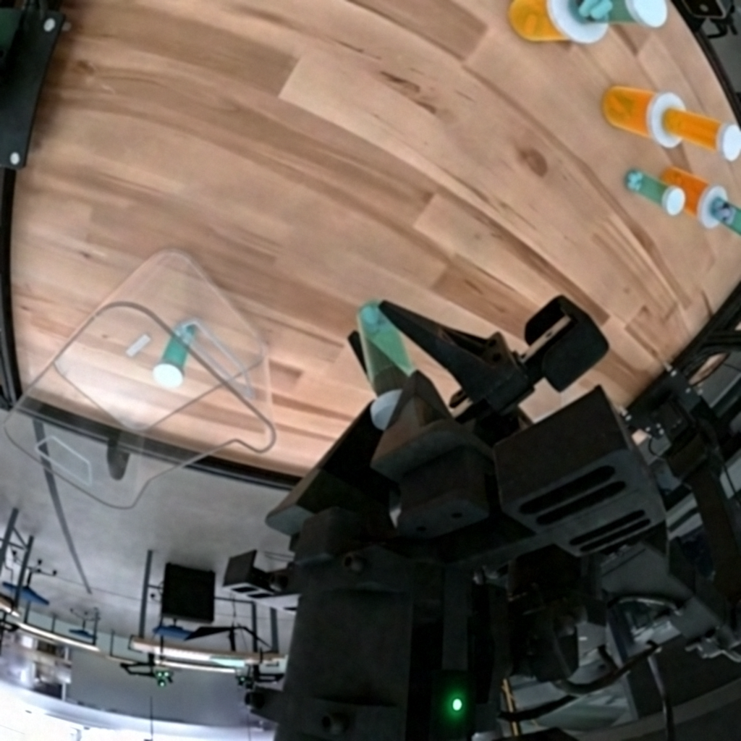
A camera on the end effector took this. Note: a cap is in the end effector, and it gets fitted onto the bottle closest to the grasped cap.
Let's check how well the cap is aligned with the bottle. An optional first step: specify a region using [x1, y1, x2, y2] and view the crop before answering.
[340, 330, 460, 450]
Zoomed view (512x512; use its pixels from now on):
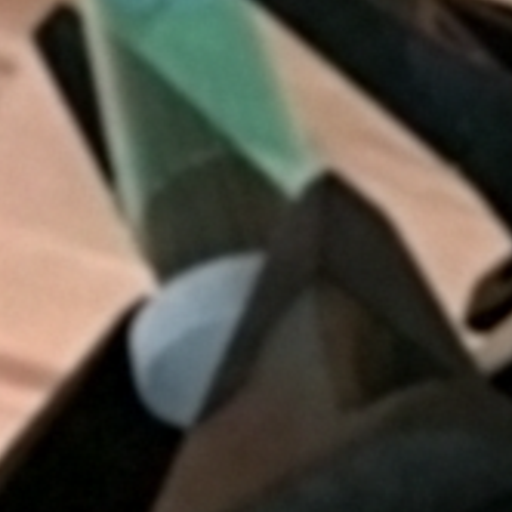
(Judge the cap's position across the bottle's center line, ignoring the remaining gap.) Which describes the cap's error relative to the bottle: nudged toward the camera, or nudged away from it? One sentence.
It's nudged away from the camera.
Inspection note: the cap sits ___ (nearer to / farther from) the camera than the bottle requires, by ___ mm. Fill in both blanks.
Farther from, 2.5 mm
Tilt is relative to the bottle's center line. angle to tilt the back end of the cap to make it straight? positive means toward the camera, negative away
+8°
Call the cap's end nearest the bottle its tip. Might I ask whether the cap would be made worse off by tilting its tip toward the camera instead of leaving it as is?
Yes
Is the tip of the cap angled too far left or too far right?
Too far right
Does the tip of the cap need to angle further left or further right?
Further left
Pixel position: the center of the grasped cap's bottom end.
[250, 322]
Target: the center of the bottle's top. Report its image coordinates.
[228, 222]
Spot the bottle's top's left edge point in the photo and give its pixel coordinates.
[131, 248]
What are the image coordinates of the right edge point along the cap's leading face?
[367, 298]
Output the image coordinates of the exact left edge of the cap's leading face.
[134, 346]
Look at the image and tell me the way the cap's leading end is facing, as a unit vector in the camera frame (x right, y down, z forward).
[-0.11, -0.77, 0.63]
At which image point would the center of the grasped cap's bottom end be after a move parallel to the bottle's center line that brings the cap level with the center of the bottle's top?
[227, 238]
